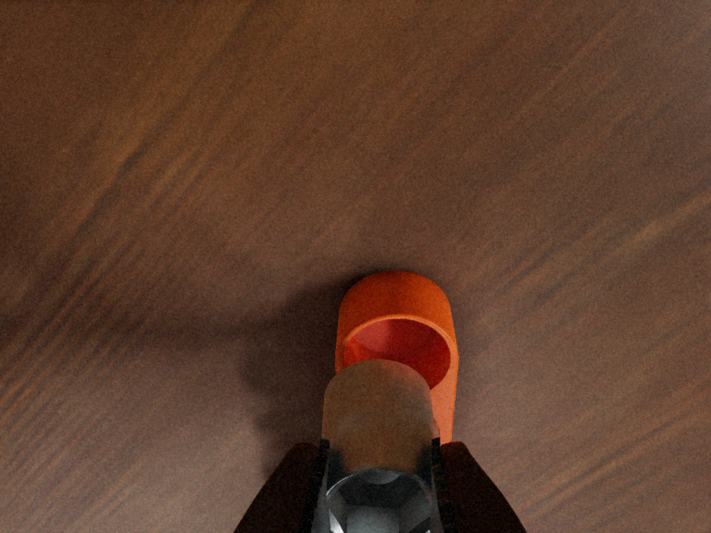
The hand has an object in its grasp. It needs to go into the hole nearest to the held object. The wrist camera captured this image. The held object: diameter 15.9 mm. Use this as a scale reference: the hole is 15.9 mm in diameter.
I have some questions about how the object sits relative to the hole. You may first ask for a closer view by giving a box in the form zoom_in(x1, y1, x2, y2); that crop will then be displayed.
zoom_in(250, 193, 590, 533)
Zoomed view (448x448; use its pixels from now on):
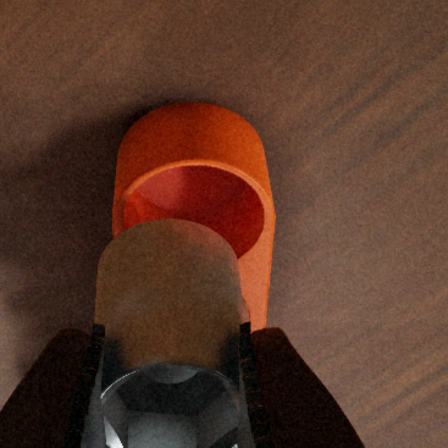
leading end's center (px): [168, 270]

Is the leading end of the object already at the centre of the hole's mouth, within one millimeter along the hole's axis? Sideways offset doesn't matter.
no
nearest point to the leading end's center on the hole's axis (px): [194, 250]
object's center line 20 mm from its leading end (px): [172, 413]

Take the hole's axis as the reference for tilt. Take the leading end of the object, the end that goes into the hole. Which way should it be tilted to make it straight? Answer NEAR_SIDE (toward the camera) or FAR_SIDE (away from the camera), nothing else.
NEAR_SIDE

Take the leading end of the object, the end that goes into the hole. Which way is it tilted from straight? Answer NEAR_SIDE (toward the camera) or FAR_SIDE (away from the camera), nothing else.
FAR_SIDE
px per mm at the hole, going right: 8.7
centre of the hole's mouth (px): [193, 220]
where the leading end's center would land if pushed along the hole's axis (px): [167, 239]
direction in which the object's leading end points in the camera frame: [0.00, -0.54, 0.84]

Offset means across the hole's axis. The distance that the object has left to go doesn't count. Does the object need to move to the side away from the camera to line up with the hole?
No

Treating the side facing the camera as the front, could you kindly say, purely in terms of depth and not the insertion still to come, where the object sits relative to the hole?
Behind it
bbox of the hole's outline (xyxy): [124, 167, 263, 269]
